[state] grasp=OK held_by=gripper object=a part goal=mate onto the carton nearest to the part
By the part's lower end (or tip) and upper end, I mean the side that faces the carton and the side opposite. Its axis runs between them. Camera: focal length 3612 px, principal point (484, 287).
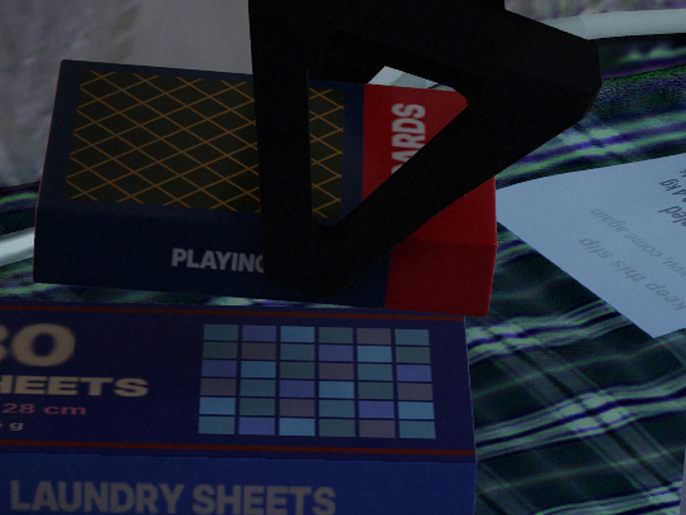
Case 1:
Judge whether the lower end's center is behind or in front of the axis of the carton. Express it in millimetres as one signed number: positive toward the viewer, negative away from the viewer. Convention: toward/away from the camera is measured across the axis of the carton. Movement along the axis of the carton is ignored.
-12.9

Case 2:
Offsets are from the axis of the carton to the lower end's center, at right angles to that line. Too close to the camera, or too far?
Too far.
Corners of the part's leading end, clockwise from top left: (54, 131), (482, 164), (488, 319), (31, 285)
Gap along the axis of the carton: 28.9 mm

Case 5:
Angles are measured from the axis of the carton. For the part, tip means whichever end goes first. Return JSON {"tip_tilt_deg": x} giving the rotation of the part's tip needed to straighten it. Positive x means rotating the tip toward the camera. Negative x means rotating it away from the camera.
{"tip_tilt_deg": 7}
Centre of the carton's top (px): (189, 376)
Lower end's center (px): (265, 222)

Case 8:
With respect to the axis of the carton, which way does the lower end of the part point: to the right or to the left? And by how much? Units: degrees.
3° left

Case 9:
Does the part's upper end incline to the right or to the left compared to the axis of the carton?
Right

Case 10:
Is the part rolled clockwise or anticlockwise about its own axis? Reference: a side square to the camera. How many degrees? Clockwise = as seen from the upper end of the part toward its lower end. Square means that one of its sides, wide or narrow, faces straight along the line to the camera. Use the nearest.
1° anticlockwise

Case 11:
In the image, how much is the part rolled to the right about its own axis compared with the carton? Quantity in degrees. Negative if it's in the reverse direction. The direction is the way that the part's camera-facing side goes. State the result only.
-1

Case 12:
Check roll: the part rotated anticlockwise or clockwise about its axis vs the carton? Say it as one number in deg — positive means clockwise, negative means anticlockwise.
1

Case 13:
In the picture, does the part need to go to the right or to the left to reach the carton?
It needs to go to the left.

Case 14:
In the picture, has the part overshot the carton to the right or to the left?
It has overshot to the right.
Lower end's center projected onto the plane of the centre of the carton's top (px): (261, 348)
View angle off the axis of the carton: 62°
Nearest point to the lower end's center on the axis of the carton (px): (191, 249)
